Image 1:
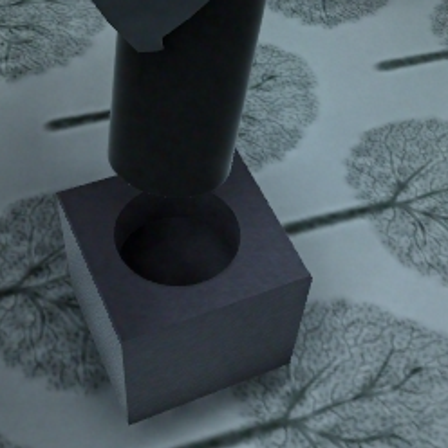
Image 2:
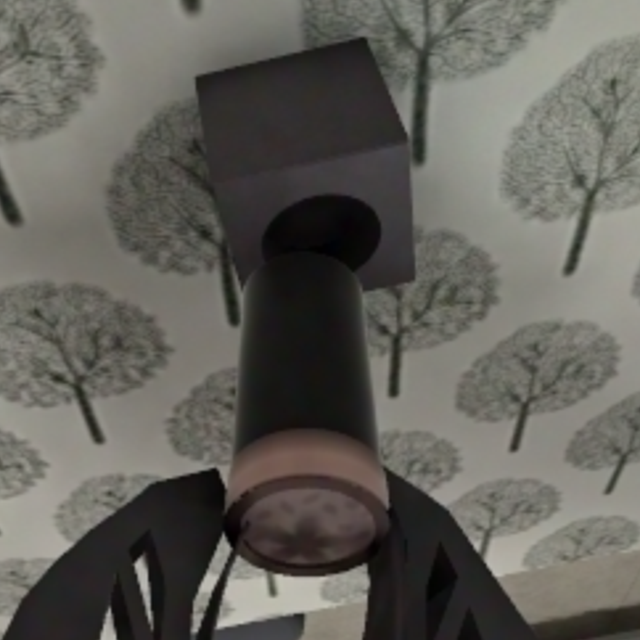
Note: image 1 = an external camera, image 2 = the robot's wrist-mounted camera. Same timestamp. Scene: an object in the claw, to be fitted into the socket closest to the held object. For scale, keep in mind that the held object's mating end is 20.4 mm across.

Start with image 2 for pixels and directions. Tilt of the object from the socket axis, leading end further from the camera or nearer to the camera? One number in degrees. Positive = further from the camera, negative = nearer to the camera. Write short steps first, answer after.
If it were straight, the object would be seen about 49° from end-on
It's seen about 39° from end-on
Its back end leans 49 - 39 = 10° nearer to the camera, so its leading end points further from the camera
=> +10

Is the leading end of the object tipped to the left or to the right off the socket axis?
Right

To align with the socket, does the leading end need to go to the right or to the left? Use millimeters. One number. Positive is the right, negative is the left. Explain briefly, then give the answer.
Leading end at x=302, y=300, socket at x=321, y=241
Gap along the axis ≈ 13.6 mm
Pushed straight in, it lands at x=289, y=245
Its miss has a component of 32.1 px to the left
Scale that way ≈ 5.56 px/mm
Offset = 32.1 / 5.56 = 5.8 mm
=> +5.8
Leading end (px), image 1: x=169, y=157
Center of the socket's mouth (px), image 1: x=177, y=233
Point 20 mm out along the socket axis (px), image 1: x=179, y=158
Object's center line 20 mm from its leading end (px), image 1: x=185, y=52
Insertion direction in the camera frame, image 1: [-0.10, 0.56, 0.82]
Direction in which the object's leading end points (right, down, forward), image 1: [-0.20, 0.70, 0.69]
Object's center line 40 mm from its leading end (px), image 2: x=306, y=492
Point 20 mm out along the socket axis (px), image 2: x=344, y=324
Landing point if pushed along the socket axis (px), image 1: x=169, y=207
